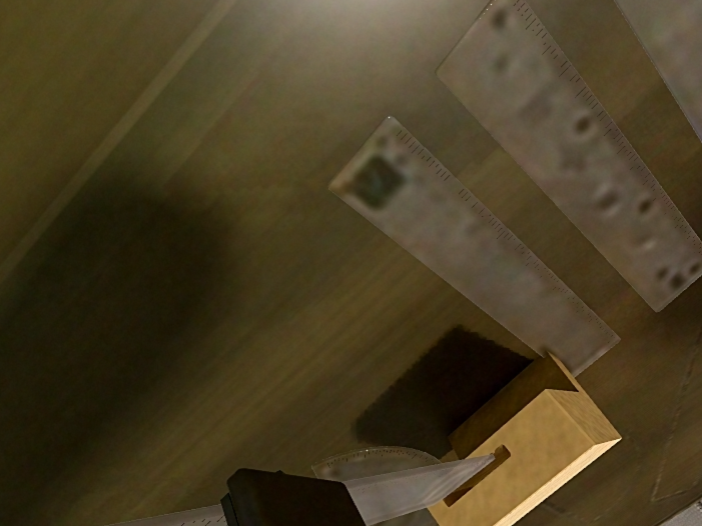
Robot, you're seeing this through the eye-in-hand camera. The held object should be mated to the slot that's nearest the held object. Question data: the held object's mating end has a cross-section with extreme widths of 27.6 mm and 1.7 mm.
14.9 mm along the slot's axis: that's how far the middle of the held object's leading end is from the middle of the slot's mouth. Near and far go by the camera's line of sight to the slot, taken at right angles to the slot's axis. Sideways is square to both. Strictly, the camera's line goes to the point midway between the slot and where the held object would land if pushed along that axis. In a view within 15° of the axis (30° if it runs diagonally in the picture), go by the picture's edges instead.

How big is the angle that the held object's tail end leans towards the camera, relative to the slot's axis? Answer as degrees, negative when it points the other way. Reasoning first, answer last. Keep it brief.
If it were straight, the held object would be seen about 23° from end-on
It's seen about 24° from end-on
Its tail end leans 24 - 23 = 1° away from the camera, so its leading end points towards the camera
Answer: -1
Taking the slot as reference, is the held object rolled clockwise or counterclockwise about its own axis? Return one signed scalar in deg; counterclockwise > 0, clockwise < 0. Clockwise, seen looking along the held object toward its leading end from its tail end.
-3
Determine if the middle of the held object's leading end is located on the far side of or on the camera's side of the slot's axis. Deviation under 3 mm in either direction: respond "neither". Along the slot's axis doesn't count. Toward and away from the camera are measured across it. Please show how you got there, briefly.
Leading end at (463, 479), slot at (475, 476)
Gap along the axis ≈ 14.9 mm
Pushed straight in, it lands at (480, 475)
Its miss has a component of 5.1 px towards the camera
Scale that way ≈ 2.69 px/mm
Offset = 5.1 / 2.69 = 1.9 mm
Answer: neither
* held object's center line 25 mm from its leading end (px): (429, 488)
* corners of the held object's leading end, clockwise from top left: (433, 499), (492, 454), (495, 458), (436, 504)
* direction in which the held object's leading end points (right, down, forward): [0.57, 0.13, 0.81]
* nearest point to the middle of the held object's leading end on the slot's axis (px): (458, 480)
